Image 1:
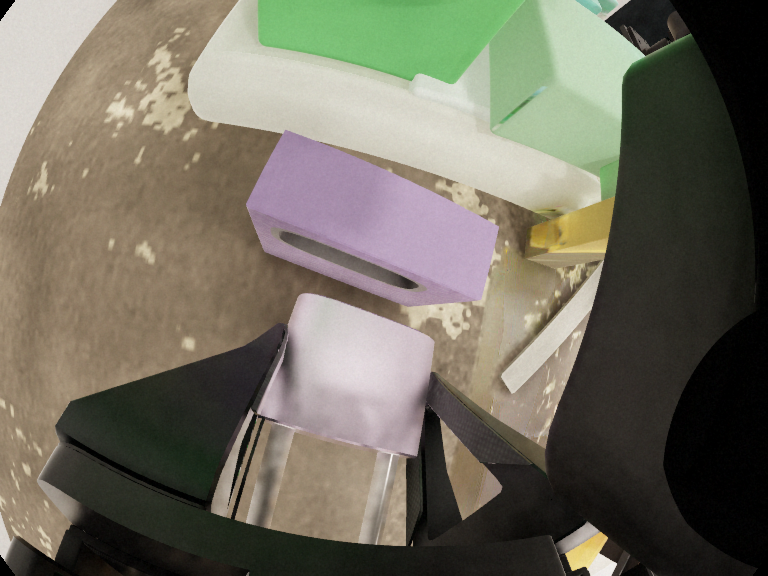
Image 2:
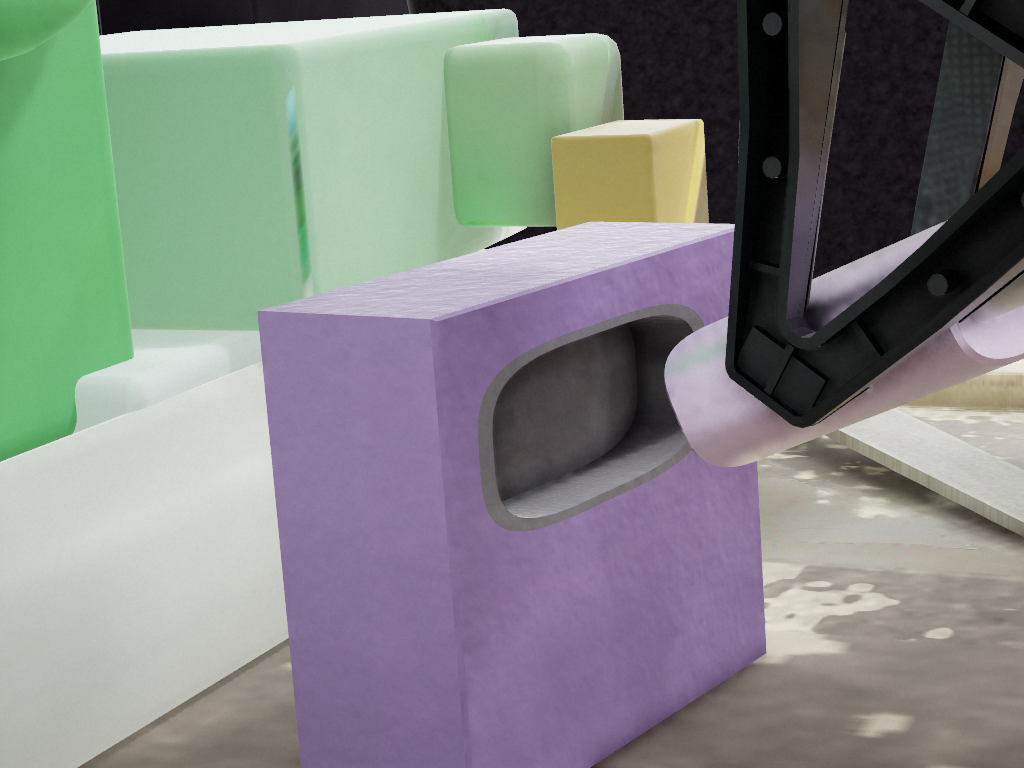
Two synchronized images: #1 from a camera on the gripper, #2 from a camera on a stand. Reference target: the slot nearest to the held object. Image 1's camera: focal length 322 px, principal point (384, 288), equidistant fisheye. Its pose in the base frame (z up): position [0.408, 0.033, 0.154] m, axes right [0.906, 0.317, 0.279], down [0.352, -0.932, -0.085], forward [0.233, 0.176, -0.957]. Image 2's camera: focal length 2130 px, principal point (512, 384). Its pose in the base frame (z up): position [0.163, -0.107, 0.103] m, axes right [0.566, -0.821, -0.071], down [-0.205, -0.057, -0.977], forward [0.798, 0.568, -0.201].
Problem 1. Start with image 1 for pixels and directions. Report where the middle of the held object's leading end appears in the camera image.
(366, 321)

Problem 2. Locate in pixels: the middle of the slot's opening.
(348, 262)

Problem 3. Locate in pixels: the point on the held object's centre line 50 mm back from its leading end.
(334, 457)

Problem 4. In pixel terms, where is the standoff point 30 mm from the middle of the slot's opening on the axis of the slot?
(321, 337)

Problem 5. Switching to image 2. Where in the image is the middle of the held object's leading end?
(761, 380)

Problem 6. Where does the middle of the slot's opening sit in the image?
(604, 412)

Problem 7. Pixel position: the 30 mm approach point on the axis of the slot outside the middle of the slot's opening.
(785, 425)

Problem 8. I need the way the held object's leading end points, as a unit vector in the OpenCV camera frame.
[-0.73, 0.33, 0.61]

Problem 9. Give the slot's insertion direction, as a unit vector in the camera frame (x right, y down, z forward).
[-0.82, -0.06, 0.57]

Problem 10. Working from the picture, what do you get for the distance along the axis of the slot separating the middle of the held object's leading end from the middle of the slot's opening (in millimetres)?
19.0 mm

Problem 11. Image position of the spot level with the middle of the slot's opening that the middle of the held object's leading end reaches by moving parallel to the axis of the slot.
(650, 373)

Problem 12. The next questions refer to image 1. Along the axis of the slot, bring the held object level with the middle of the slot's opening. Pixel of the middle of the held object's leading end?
(383, 273)

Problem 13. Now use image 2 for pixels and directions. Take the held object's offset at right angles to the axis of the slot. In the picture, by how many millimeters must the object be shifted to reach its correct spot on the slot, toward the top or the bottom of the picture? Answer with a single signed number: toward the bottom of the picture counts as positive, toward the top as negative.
+6.2 mm

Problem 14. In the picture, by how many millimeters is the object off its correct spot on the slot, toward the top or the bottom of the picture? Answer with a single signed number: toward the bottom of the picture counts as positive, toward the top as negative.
-6.2 mm

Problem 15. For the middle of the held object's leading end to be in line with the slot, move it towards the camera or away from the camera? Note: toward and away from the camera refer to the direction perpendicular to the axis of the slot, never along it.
Towards

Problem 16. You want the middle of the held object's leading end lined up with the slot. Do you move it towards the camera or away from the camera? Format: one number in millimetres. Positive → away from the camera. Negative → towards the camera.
-12.5

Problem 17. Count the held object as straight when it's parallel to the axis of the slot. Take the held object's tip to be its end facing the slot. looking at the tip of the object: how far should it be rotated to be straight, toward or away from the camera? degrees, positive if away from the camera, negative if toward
-6°
